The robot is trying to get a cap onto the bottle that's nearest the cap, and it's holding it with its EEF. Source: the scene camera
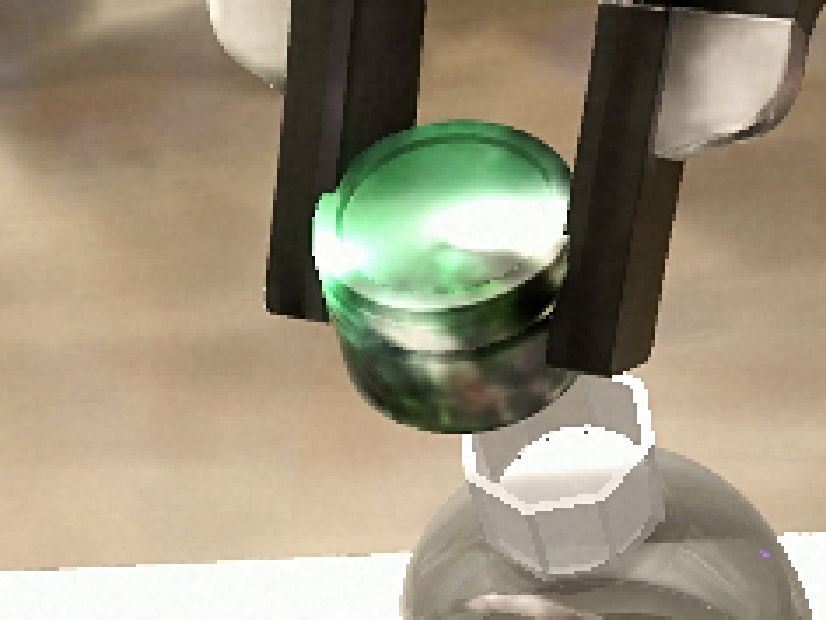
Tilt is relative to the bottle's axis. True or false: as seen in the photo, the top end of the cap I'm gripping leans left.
False
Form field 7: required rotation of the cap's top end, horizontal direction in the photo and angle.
Left, 5°
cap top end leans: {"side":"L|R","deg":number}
{"side":"R","deg":5}
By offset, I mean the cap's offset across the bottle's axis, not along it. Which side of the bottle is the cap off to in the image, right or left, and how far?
Left, 6.9 mm
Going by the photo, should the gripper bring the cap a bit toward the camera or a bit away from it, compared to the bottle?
A bit toward the camera, 6.3 mm.
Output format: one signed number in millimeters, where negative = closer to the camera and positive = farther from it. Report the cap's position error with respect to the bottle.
6.3
